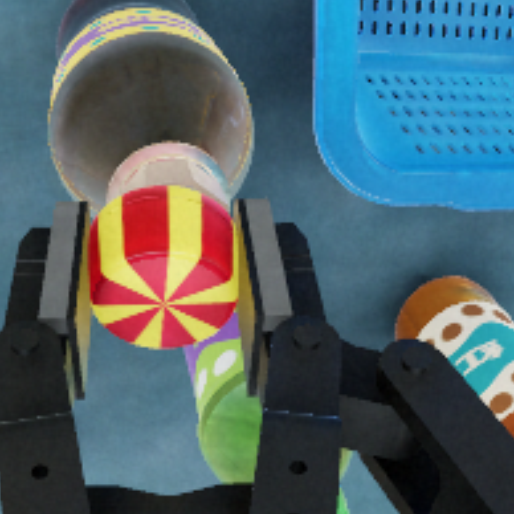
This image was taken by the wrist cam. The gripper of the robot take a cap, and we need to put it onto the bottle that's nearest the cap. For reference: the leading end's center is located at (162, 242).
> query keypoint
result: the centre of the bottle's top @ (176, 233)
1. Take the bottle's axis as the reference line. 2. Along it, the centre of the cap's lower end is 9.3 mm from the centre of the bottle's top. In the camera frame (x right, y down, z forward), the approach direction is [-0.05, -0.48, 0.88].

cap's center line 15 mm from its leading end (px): (163, 293)
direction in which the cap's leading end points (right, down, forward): [0.01, -0.73, 0.69]
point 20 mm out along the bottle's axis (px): (186, 273)
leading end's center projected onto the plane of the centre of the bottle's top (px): (159, 225)
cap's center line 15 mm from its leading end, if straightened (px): (169, 274)
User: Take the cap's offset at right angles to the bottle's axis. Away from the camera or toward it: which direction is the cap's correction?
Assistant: Away from the camera.
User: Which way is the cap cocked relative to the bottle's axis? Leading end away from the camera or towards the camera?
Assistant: towards
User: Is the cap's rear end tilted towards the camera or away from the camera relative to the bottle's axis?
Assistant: away
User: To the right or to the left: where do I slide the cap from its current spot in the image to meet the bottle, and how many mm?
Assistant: To the right, 3 mm
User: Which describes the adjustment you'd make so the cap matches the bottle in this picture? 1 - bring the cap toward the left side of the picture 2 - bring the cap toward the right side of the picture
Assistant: 2
